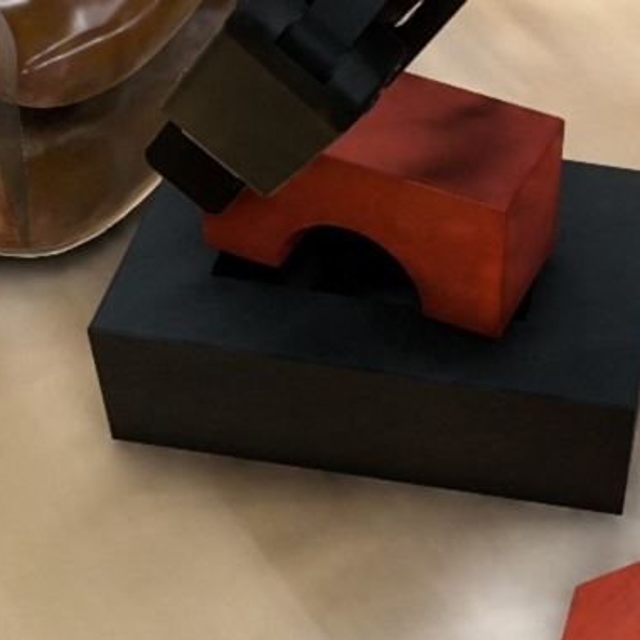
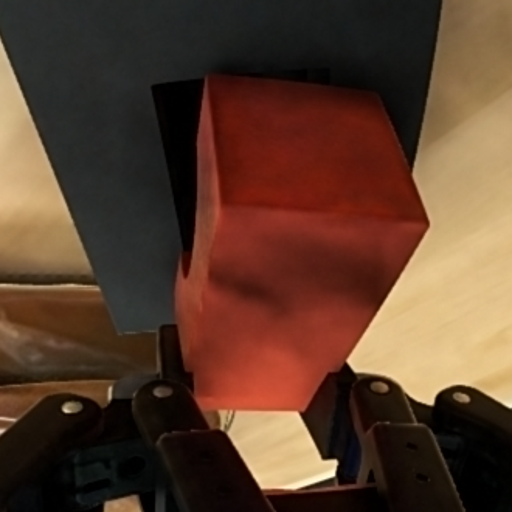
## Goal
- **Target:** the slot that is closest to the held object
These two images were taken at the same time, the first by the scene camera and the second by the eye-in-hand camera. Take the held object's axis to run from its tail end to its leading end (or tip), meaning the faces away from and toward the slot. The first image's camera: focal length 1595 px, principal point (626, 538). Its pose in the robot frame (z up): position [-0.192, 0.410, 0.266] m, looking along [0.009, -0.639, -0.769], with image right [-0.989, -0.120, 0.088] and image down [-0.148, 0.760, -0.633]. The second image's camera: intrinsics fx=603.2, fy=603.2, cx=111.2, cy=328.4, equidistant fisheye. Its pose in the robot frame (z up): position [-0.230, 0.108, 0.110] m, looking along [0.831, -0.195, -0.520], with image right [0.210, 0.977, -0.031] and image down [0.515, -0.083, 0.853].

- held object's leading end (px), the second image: (261, 205)
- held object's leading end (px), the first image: (382, 247)
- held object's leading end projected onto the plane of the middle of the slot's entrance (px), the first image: (383, 255)
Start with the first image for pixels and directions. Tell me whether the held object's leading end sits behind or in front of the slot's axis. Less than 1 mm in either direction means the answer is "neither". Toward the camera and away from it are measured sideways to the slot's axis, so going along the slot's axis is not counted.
in front
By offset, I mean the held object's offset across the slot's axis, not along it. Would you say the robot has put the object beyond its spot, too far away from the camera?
No
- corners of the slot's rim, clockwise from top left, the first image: (251, 178), (549, 222), (525, 322), (209, 275)
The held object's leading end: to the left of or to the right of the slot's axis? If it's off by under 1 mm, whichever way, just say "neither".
neither
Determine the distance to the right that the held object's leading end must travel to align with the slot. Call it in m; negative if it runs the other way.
0.000
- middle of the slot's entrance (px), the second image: (249, 199)
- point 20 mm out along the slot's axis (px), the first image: (382, 181)
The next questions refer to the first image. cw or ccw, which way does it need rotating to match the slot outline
ccw
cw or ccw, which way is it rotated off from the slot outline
cw
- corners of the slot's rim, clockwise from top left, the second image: (150, 84), (330, 67), (314, 281), (190, 292)
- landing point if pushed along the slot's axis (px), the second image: (260, 197)
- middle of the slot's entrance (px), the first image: (384, 247)
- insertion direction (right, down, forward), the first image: [-0.09, 0.63, 0.77]
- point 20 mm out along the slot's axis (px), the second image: (258, 263)
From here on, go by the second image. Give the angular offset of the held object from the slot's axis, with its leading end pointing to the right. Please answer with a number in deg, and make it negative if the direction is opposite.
1
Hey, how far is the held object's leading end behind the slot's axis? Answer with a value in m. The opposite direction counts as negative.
0.000
